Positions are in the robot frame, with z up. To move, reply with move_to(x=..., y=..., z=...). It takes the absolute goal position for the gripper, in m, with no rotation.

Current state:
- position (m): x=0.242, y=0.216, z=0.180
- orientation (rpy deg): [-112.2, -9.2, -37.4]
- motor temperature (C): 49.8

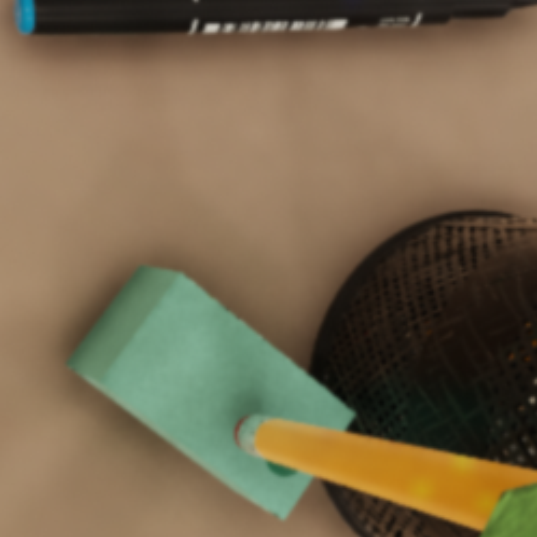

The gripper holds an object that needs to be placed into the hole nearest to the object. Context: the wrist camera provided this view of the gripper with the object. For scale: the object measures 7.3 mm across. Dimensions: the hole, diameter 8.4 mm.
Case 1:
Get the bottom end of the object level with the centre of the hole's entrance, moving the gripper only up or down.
move_to(x=0.242, y=0.216, z=0.178)

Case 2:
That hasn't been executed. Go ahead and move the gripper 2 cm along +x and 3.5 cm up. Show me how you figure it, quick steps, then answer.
Now at x=0.242, y=0.216, z=0.180
Move by x=0.020, y=0.000, z=0.035
x: 0.242 + 0.020 = 0.262
y: 0.216 + 0.000 = 0.216
z: 0.180 + 0.035 = 0.215
Answer: move_to(x=0.262, y=0.216, z=0.215)

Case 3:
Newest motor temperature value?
49.8 C
